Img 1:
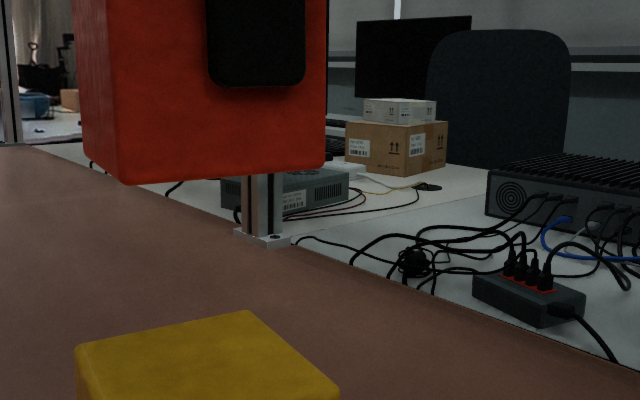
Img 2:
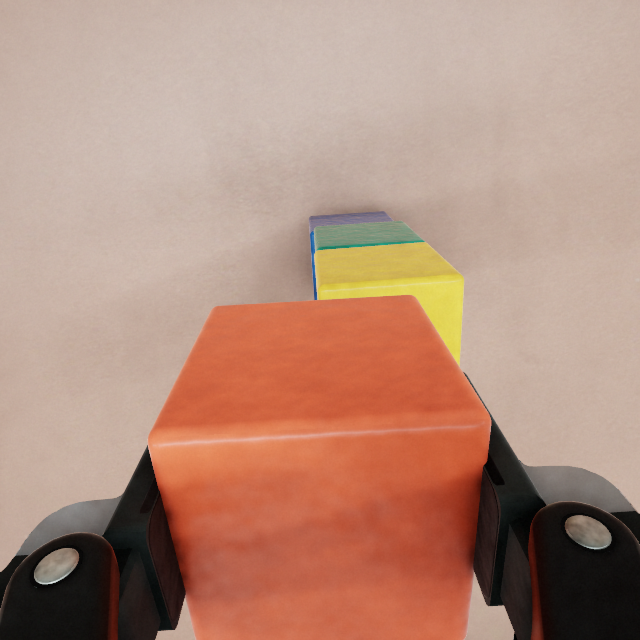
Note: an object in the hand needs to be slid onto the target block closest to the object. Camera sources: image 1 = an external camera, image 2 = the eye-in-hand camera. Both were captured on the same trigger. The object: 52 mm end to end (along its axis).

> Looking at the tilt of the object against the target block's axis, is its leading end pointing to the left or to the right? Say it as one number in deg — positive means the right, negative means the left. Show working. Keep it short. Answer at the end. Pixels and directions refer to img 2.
Leading end at (319, 387)
50 mm back along its center line: (327, 548)
If it were straight, that would be at (329, 545)
The difference has a component of 3.4 px to the left
At about 6.04 px/mm, that's 3.4 / 6.04 = 0.6 mm
Its rear end leans asin(0.6 / 50) = 1° that way, so its leading end points to the right
Answer: 1
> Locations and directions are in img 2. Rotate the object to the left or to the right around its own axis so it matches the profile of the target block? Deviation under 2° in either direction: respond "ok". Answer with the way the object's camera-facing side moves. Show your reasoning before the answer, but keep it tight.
Across its leading end, its midline runs from (224, 393) to (413, 381)
Matched to the target block, that would run from (225, 394) to (413, 380)
So it's rolled about 1° to the right
Answer: ok
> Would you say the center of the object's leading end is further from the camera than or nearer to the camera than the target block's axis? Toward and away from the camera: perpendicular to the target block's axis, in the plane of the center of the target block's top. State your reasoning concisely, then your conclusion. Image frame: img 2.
Img 2: leading end at (319, 387), target block at (392, 345)
Img 1: leading end at (198, 163), target block at (199, 362)
Let g be the gap along the axis, d the offset away from img 2's camera, and s the offset to the right in img 2
s ≈ -24.7 mm
In img 2 it looks 3.0 mm out along the axis: 0.47 g + 0.87 d + 0.14 s = 3.0
In img 1 it looks 51.2 mm out along the axis: 0.89 g - 0.23 d - 0.4 s = 51.2
Solving: g = 42.4 mm, d = -15.5 mm
Answer: nearer
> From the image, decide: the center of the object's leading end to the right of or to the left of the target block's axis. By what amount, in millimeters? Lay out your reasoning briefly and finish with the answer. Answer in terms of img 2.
Leading end at (319, 387), target block at (392, 345)
Gap along the axis ≈ 42.5 mm
Pushed straight on, it lands at (314, 324)
Its miss has a component of 70.1 px to the left
Scale that way ≈ 2.84 px/mm
Offset = 70.1 / 2.84 = 24.7 mm
Answer: left, 24.7 mm
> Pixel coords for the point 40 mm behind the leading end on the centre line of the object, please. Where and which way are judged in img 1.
(192, 6)
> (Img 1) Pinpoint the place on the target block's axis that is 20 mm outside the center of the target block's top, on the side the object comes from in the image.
(196, 281)
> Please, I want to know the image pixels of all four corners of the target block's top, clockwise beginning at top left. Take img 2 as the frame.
(318, 287), (465, 276), (459, 397), (327, 408)
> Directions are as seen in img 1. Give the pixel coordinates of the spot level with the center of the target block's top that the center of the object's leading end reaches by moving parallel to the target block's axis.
(203, 312)
